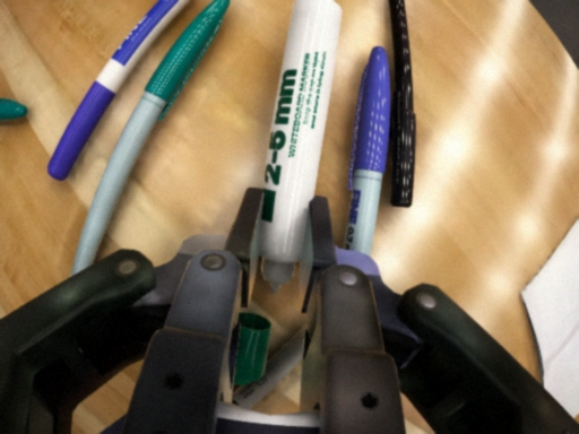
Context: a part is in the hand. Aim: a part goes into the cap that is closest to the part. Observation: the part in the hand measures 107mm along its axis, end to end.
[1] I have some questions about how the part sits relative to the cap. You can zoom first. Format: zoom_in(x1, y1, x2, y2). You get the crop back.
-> zoom_in(170, 170, 350, 350)
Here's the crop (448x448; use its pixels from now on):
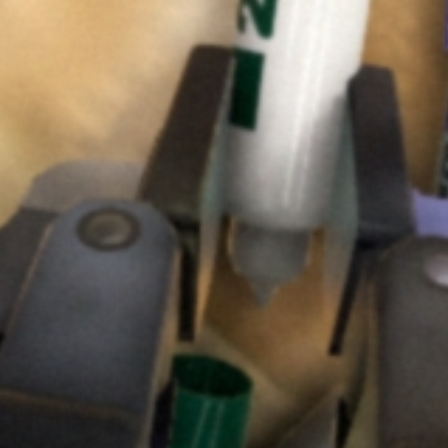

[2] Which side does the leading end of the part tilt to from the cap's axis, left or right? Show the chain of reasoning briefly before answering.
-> Leading end at [261, 306]
30 mm back along its center line: [291, 112]
If it were straight, that would be at [310, 113]
The difference has a component of 19.8 px left
At about 7.1 px/mm, that's 19.8 / 7.1 = 2.8 mm
Its rear end leans asin(2.8 / 30) = 5° that way, so its leading end points right
=> right

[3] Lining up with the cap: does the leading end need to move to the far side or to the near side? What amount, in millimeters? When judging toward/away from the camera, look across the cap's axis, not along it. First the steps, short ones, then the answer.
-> Leading end at [261, 306], cap at [205, 375]
Gap along the axis ≈ 11.9 mm
Pushed straight in, it lands at [243, 375]
Its miss has a component of 8.7 px to the far side
Scale that way ≈ 2.68 px/mm
Offset = 8.7 / 2.68 = 3.2 mm
=> 3.2 mm to the near side

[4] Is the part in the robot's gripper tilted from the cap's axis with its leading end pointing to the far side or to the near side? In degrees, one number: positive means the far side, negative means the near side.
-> 8

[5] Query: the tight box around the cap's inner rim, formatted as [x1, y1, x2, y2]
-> [159, 354, 250, 397]

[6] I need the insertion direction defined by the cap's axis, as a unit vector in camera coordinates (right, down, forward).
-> [-0.24, 0.97, 0.06]

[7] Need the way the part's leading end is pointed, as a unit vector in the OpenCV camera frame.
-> [-0.15, 0.97, 0.19]

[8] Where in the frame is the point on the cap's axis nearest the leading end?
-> [222, 304]

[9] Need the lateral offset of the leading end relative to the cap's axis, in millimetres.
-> 6.6
